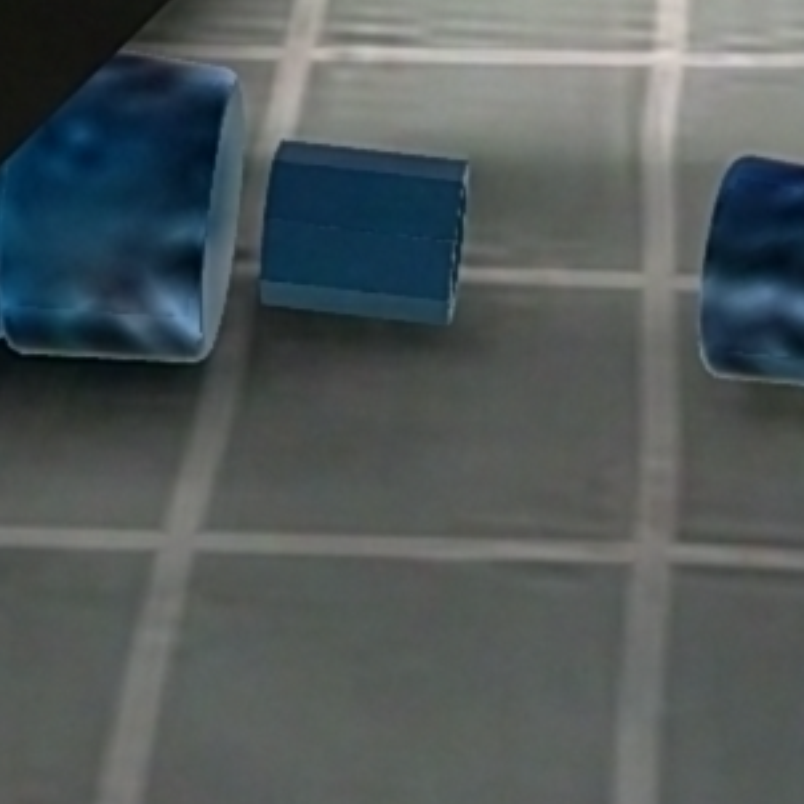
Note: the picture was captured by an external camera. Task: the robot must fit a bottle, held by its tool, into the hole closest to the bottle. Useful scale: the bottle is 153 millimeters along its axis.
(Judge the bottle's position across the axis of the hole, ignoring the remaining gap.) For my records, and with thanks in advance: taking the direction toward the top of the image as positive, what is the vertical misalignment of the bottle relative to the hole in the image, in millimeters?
-1 mm
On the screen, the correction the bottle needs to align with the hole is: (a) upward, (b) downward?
(a) upward
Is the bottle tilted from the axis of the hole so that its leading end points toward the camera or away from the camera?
away
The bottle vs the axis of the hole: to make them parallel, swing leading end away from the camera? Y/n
no
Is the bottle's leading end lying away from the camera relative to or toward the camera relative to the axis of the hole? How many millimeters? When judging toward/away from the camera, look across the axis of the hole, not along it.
away, 9 mm
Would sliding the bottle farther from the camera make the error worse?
Yes
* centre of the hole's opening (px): [720, 263]
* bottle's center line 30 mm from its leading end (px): [124, 205]
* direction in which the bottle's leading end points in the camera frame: [0.99, 0.11, -0.06]
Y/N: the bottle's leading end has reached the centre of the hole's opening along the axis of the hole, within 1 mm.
no
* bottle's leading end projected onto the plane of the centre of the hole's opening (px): [735, 280]
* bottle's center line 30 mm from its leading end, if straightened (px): [138, 200]
